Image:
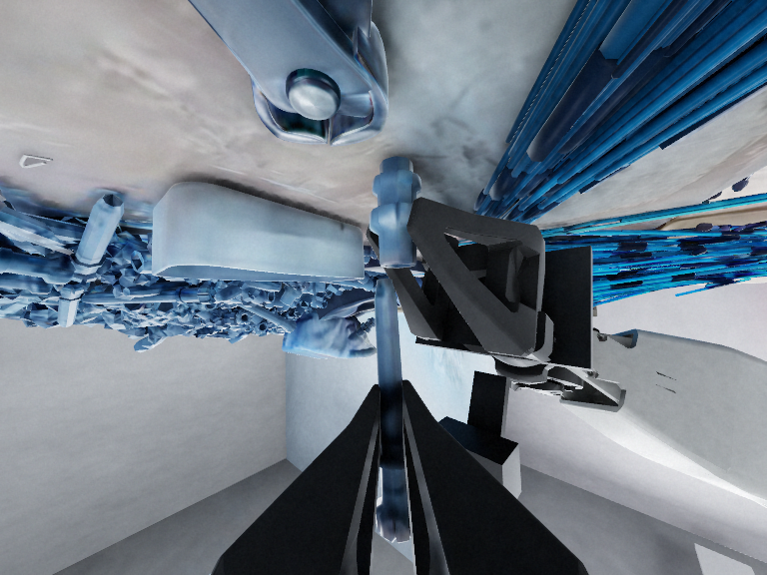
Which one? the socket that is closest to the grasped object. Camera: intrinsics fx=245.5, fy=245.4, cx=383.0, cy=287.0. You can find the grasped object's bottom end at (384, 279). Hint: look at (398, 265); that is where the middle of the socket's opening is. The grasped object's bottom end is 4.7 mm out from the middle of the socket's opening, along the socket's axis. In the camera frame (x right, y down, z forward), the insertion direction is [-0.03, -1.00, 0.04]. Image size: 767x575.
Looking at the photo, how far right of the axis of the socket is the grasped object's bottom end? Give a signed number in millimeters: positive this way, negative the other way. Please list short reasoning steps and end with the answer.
Leading end at (384, 279), socket at (398, 265)
Gap along the axis ≈ 4.7 mm
Pushed straight in, it lands at (384, 269)
Its miss has a component of 14.4 px left
Scale that way ≈ 2.29 px/mm
Offset = 14.4 / 2.29 = 6.3 mm
Final answer: -6.3
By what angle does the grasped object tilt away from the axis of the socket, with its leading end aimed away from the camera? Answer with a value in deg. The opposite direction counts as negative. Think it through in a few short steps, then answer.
If it were straight, the grasped object would be seen about 86° from end-on
It's seen about 79° from end-on
Its tail end leans 86 - 79 = 7° closer to the camera, so its leading end points farther from the camera
Final answer: 7
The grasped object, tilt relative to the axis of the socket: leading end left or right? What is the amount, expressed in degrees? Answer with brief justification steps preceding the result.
Leading end at (384, 279)
50 mm back along its center line: (391, 393)
If it were straight, that would be at (387, 389)
The difference has a component of 3.8 px right
At about 2.26 px/mm, that's 3.8 / 2.26 = 1.7 mm
Its tail end leans asin(1.7 / 50) = 2° that way, so its leading end points left
Final answer: 2 degrees left
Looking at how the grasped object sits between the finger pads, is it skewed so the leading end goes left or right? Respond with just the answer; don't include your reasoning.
Left
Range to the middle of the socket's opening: 10.1 cm
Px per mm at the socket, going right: 2.4
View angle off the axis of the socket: 83 degrees
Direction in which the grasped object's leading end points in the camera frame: [-0.06, -0.99, 0.16]
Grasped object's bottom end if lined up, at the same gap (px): (398, 277)
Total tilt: 7 degrees
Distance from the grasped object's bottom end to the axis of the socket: 14.4 mm
